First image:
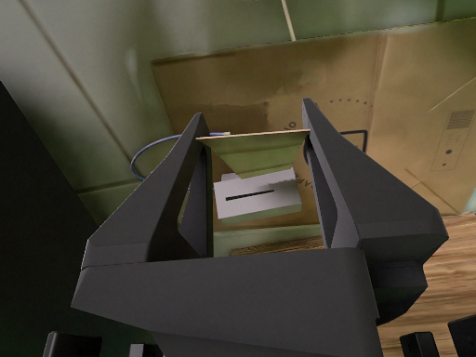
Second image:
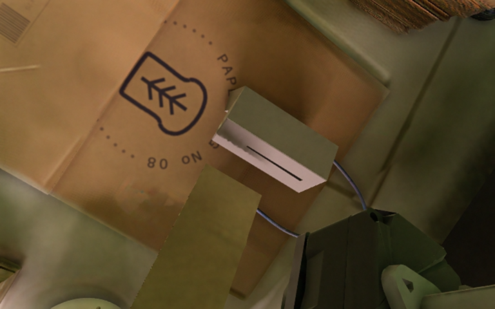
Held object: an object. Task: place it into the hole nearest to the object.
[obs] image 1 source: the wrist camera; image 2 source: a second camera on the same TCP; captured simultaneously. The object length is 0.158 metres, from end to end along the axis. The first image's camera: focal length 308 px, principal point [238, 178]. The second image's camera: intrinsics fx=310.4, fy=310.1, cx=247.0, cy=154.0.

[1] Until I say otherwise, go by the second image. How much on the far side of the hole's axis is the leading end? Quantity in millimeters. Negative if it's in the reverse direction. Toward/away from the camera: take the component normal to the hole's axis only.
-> 4.0
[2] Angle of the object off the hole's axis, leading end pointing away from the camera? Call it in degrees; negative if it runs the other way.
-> 15
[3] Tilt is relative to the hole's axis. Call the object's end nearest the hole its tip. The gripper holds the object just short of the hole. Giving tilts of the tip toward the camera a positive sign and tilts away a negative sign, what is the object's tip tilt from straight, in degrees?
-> -15°
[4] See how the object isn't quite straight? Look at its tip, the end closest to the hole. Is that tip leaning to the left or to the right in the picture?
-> Left
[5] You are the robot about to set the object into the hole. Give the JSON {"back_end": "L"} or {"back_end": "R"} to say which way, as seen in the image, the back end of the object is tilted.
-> {"back_end": "R"}
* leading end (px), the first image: [265, 173]
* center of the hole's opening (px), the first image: [249, 194]
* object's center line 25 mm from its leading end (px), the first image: [264, 170]
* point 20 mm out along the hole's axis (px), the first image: [246, 187]
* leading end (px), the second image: [234, 179]
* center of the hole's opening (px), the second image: [274, 163]
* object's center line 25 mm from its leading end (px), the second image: [222, 208]
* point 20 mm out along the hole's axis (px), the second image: [263, 187]
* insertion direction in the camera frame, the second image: [0.40, -0.79, 0.46]
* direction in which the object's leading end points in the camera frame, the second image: [0.28, -0.68, 0.68]
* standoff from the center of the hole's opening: 22.5 mm
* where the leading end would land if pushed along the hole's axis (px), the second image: [247, 153]
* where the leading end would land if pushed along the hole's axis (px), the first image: [267, 182]
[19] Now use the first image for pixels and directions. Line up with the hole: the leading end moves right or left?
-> left
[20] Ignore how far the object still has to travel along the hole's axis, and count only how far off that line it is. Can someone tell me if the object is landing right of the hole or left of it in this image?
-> It's landing right of it.
